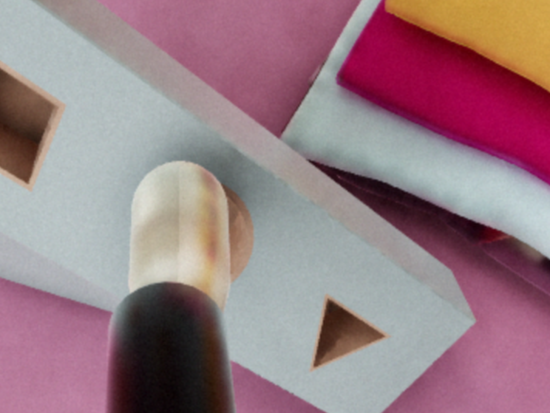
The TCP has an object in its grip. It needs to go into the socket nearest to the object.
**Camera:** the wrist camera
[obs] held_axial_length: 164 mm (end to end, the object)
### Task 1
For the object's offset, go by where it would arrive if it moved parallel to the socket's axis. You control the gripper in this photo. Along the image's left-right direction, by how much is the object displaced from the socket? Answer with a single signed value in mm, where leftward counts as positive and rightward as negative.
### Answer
+4 mm

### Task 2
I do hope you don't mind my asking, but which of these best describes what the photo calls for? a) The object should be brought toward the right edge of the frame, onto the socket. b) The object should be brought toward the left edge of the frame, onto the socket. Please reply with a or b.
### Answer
a

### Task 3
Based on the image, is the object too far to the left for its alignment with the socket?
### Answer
Yes

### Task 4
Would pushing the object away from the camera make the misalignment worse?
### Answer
No

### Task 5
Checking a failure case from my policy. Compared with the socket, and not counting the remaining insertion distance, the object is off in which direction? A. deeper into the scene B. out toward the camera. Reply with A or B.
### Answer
B

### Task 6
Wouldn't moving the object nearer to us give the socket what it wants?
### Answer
No

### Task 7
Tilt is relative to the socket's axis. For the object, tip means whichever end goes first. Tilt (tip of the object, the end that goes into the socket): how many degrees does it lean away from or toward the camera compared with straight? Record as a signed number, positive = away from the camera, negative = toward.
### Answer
-2°
